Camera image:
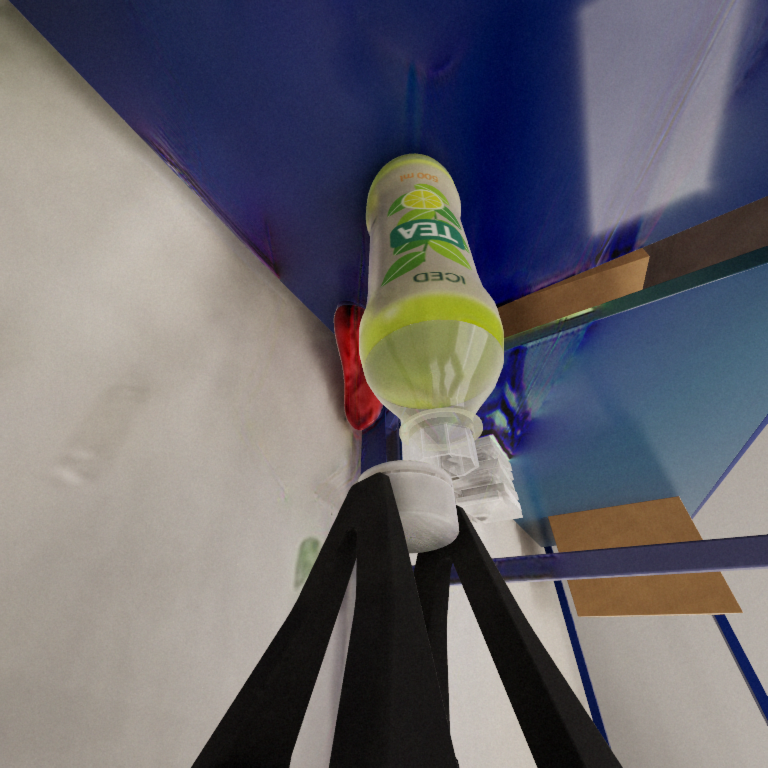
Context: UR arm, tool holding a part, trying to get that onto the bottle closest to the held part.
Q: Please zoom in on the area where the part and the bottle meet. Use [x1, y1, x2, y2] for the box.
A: [250, 360, 530, 640]
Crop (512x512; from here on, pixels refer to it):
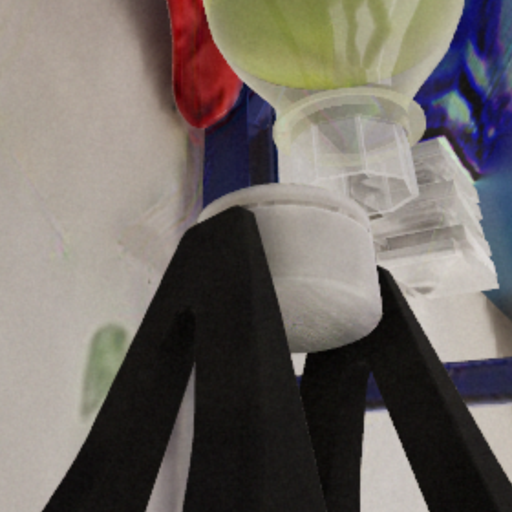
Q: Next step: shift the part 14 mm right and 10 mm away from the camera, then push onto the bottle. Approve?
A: No. Swing the part's rear end 9° away from the camera, pivoting on its leading end. Then make that move, and guide it straight on.
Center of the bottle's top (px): (357, 196)
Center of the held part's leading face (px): (282, 230)
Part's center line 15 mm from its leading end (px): (286, 317)
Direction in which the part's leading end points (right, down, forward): [0.01, -0.70, 0.72]
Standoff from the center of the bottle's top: 9 mm
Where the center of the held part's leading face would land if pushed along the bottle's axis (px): (279, 182)
